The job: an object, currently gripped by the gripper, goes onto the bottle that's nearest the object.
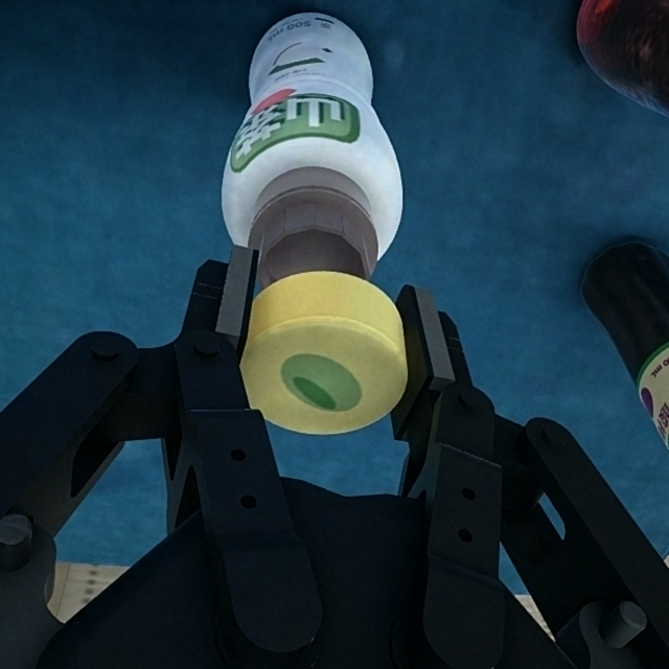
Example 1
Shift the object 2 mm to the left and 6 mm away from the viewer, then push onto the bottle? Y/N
No. Swing the object's rear end 8° toward the viewer, pivoting on its leading end. Then make that move, and push it straight on.
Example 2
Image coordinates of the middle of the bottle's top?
[313, 276]
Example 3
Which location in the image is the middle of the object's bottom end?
[322, 330]
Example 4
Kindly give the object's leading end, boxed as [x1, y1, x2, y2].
[243, 268, 402, 384]
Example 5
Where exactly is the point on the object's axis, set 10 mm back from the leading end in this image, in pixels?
[322, 359]
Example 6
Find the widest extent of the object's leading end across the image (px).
159 px
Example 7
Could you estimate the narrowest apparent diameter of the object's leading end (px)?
115 px
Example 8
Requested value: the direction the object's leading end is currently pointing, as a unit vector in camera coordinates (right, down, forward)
[0.00, -0.69, 0.72]
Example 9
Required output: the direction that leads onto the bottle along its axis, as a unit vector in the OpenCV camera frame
[-0.03, -0.59, 0.81]
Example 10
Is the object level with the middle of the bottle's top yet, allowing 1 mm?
no
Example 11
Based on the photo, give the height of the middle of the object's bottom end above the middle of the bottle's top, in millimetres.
37 mm
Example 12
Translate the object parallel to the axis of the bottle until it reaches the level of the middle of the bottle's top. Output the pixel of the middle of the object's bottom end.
[320, 258]
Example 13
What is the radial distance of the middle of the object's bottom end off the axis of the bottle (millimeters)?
6 mm
